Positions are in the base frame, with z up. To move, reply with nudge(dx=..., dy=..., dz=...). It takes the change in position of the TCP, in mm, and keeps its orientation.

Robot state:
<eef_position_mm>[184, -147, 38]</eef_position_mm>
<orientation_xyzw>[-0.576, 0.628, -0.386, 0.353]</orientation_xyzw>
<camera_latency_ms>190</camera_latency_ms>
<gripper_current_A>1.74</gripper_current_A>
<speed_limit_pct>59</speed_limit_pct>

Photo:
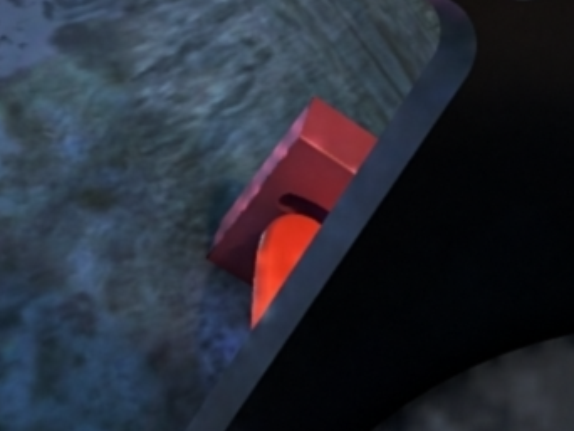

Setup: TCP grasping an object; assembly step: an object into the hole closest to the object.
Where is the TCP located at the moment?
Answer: [184, -147, 38]
